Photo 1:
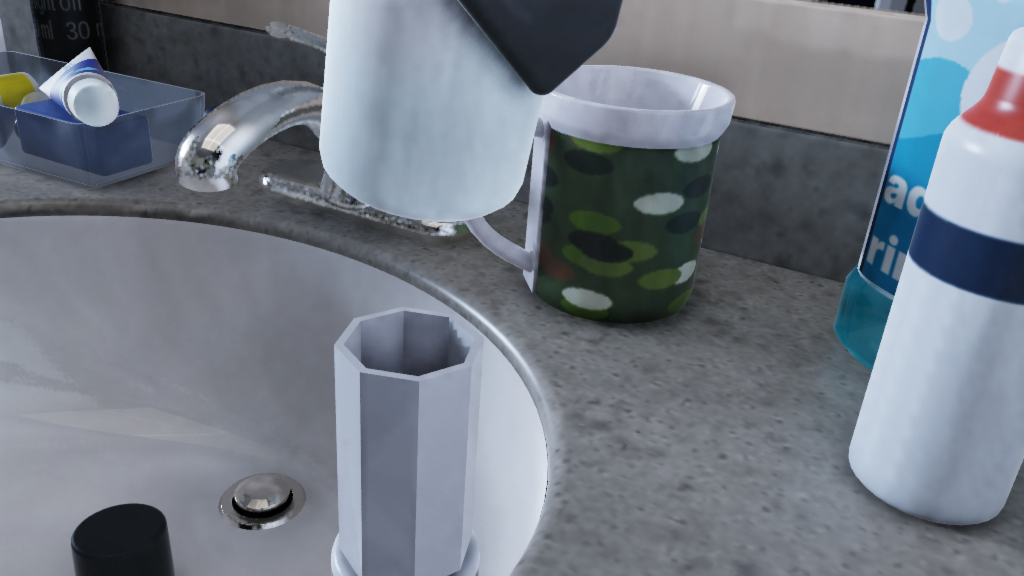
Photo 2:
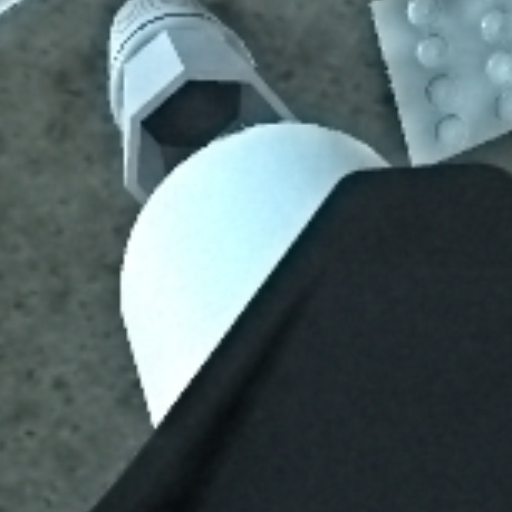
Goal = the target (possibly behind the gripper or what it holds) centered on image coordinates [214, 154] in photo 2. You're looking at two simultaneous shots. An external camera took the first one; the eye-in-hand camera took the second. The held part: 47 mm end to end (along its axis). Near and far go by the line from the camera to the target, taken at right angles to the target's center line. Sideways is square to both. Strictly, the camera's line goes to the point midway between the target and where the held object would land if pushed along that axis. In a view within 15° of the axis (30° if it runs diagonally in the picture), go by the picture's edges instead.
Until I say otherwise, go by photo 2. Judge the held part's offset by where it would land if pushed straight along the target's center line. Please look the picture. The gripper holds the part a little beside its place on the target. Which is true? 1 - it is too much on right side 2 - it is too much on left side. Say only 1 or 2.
1
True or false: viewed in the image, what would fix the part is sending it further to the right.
False
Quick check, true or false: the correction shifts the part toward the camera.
True
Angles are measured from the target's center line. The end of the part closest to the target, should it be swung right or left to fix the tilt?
It should be swung right.
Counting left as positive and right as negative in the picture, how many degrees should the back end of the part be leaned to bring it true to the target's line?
4°
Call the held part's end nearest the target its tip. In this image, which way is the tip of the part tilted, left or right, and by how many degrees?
Left, 4 degrees
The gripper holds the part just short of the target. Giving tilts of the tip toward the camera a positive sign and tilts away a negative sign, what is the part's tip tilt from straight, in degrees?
+12°
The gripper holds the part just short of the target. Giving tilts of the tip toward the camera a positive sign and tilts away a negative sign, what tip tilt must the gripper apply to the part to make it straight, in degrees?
-12°
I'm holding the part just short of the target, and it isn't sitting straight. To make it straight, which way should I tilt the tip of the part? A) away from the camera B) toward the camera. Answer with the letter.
A
